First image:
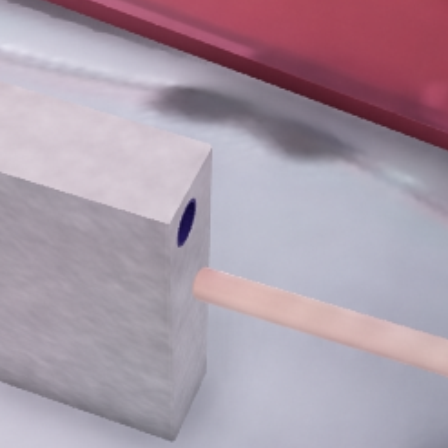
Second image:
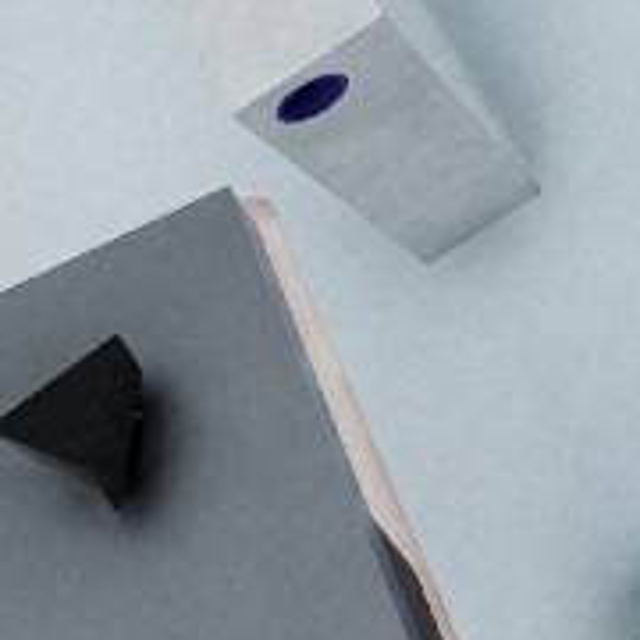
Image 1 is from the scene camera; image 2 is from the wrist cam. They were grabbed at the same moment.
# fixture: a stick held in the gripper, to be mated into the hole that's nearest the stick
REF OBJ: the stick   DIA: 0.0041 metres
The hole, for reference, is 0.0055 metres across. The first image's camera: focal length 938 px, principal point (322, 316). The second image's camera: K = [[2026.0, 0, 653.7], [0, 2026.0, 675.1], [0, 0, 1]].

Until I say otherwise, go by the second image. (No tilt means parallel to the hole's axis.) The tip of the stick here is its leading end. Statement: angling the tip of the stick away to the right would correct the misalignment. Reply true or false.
false
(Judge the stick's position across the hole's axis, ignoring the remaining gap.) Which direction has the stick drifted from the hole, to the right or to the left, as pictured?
It has drifted to the left.
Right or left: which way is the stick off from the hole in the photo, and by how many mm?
Left, 9.1 mm
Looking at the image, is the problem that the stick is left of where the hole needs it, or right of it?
It's left of it.
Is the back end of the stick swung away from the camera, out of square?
No
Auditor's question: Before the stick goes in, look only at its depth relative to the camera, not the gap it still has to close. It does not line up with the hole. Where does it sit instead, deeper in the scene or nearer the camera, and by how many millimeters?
Deeper in the scene, 0.9 mm
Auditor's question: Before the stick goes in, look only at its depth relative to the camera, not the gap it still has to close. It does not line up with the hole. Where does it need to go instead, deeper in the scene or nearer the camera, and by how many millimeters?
Nearer the camera, 0.9 mm
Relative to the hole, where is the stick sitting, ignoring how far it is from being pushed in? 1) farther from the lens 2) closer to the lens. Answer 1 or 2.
1
